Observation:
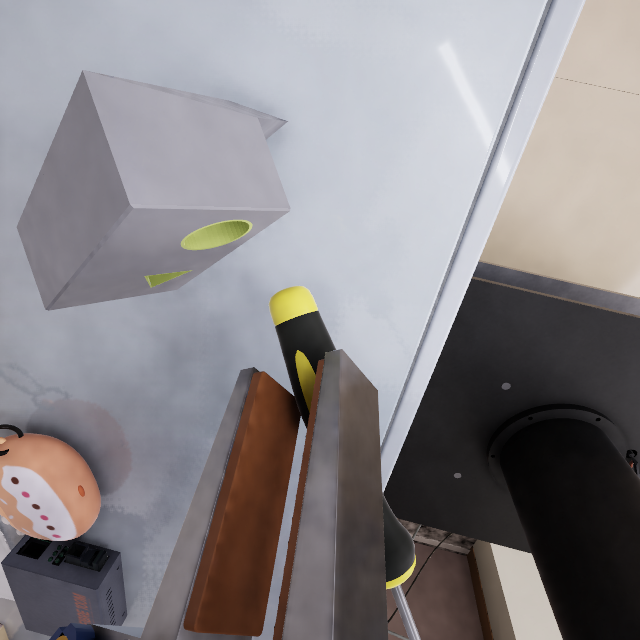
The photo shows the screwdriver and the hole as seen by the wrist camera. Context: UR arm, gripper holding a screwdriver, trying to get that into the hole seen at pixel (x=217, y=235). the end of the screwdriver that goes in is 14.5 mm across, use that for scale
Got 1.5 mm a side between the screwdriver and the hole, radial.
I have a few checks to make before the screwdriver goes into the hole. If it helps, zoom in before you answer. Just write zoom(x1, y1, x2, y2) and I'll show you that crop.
zoom(120, 170, 360, 410)
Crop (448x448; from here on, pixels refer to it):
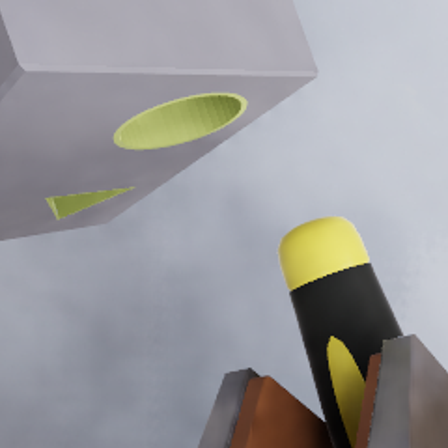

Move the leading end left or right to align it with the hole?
left

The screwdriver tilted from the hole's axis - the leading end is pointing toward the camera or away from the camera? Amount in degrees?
3.1° away

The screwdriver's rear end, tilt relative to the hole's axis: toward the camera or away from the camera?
toward

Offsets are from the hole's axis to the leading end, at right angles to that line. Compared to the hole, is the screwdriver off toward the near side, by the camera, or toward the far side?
Toward the far side, 9.8 mm.

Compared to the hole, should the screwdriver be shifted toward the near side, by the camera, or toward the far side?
Toward the near side, 9.8 mm.

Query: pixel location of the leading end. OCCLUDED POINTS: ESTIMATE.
(309, 223)

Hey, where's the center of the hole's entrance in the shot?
(182, 122)

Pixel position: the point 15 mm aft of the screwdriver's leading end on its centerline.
(342, 312)

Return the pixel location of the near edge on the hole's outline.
(170, 103)

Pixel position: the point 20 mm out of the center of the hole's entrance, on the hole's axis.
(229, 255)

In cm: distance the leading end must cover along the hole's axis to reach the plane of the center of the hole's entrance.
1.81 cm

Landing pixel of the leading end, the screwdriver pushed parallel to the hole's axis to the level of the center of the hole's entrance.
(270, 115)

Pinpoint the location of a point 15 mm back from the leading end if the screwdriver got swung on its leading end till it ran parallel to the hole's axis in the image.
(342, 312)
